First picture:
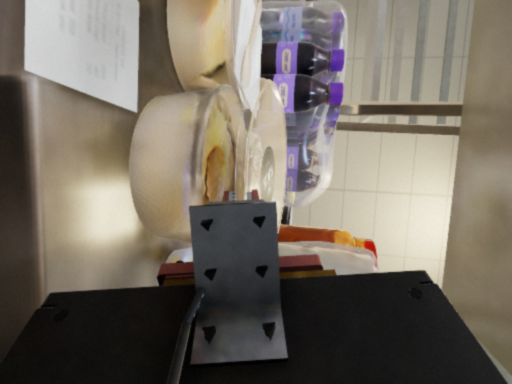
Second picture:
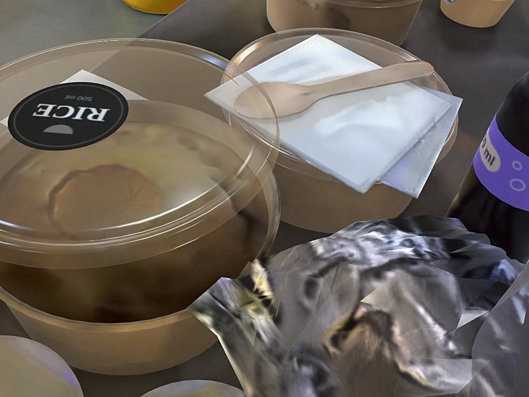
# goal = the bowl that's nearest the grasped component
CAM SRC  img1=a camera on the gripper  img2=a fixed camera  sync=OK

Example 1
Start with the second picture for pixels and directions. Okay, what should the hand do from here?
Swing the grasped component's back end 3 degrees right and 4 degrees toward the camera, pivoting on its leading end. Move the grasped component 5.7 mm right and 5.6 mm toward the camera. Then guide it straight on.
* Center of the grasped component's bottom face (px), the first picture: (264, 172)
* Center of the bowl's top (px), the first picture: (229, 170)
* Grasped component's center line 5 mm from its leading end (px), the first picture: (270, 172)
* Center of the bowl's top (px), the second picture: (128, 192)
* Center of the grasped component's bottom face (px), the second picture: (107, 133)
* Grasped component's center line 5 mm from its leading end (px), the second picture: (105, 124)
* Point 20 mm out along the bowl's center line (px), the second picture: (124, 161)
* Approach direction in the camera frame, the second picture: [-0.10, 0.68, 0.73]
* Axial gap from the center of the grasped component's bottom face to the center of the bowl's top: 32.4 mm
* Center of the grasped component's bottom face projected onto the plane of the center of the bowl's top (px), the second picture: (114, 185)
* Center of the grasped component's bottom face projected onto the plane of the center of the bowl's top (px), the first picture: (227, 170)
